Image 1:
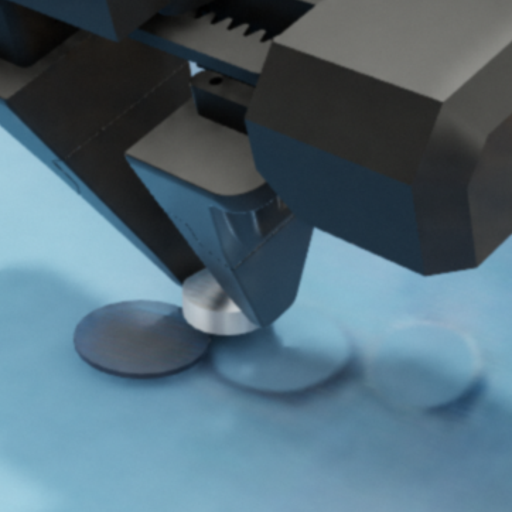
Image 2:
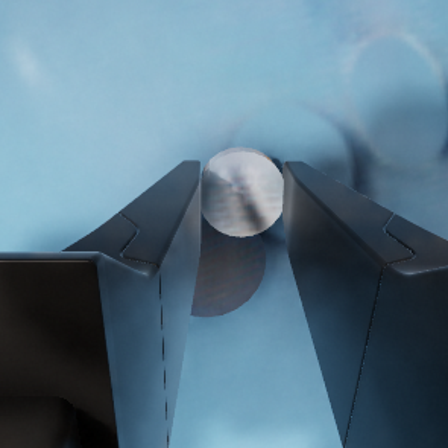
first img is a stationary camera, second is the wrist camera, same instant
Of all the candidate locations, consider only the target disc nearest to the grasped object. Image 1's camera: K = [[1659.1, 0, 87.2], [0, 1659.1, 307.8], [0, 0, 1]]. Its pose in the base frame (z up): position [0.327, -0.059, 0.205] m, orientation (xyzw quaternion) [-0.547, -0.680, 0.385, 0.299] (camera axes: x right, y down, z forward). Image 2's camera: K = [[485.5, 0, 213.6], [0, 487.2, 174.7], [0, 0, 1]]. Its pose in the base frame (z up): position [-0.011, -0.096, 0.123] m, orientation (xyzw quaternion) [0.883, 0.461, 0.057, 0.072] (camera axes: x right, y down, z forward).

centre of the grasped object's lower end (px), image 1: (227, 309)
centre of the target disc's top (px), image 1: (141, 335)
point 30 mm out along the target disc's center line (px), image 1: (142, 215)
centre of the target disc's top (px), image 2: (206, 261)
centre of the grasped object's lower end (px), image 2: (240, 188)
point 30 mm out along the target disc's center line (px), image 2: (209, 317)
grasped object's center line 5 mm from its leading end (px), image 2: (241, 194)
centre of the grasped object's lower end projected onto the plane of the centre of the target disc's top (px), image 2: (239, 186)
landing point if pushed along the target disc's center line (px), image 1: (227, 317)
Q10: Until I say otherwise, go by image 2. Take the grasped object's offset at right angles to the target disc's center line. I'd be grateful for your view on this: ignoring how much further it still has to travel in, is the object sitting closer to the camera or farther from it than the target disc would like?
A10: closer
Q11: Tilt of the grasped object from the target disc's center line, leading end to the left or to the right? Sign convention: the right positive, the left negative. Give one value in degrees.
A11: 1
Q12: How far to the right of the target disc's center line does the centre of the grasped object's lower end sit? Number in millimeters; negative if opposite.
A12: 11.2
